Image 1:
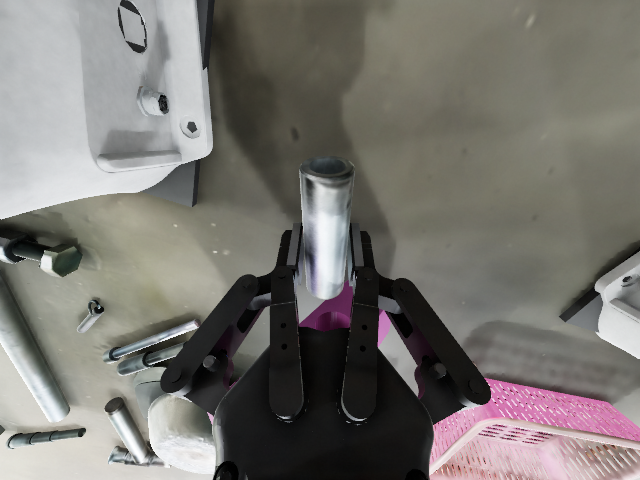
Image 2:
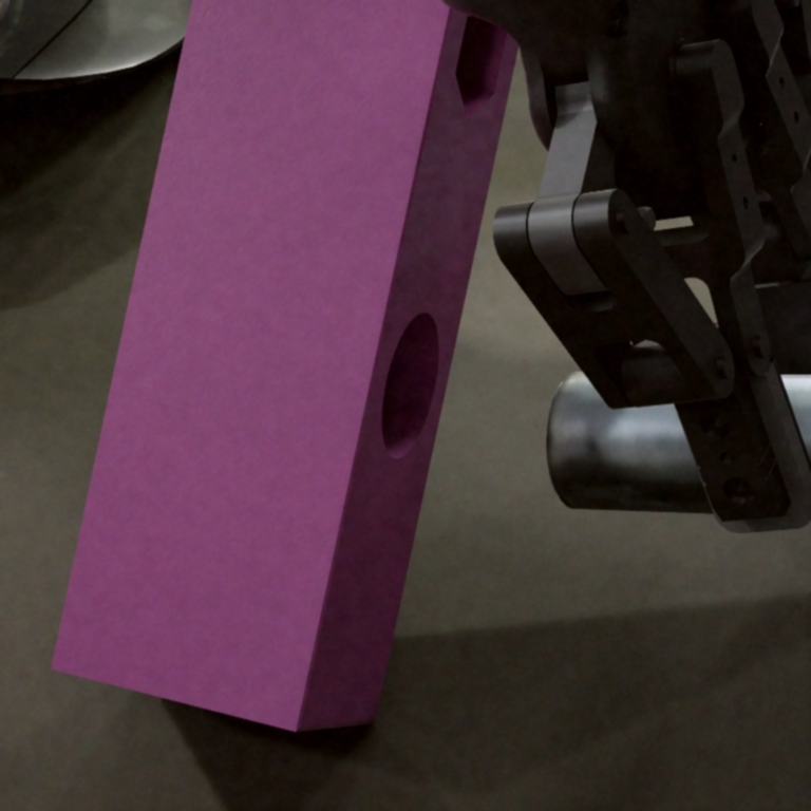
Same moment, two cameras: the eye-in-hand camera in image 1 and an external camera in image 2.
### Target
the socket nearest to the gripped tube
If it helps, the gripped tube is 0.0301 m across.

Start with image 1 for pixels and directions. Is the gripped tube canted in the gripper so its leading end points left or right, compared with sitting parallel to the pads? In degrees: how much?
Left, 0.1°
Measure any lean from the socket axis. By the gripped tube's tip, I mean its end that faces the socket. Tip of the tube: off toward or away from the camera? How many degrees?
Away, 12.1°
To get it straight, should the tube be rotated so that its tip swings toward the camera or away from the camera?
Toward the camera
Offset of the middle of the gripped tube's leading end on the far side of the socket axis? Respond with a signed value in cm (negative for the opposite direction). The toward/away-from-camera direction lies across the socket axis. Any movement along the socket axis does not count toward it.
+1.15
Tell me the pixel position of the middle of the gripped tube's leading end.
(324, 284)
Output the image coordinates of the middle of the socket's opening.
(333, 326)
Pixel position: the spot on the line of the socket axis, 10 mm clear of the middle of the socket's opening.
(334, 317)
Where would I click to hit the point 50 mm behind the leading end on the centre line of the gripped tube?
(325, 238)
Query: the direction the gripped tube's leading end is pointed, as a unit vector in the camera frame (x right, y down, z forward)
[0.00, 0.75, 0.66]
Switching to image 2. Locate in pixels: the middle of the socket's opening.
(410, 385)
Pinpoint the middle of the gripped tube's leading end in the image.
(571, 440)
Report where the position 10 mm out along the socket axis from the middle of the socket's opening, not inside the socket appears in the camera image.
(453, 394)
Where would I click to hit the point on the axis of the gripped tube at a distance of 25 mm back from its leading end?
(678, 443)
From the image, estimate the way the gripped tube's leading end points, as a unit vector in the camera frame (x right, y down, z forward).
[-0.90, -0.02, 0.43]
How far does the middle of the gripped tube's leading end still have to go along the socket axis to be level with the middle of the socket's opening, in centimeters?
3.43 cm
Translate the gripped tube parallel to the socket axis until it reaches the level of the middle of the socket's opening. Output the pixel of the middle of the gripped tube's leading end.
(426, 409)
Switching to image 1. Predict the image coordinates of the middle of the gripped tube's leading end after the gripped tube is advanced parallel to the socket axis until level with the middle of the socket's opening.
(324, 315)
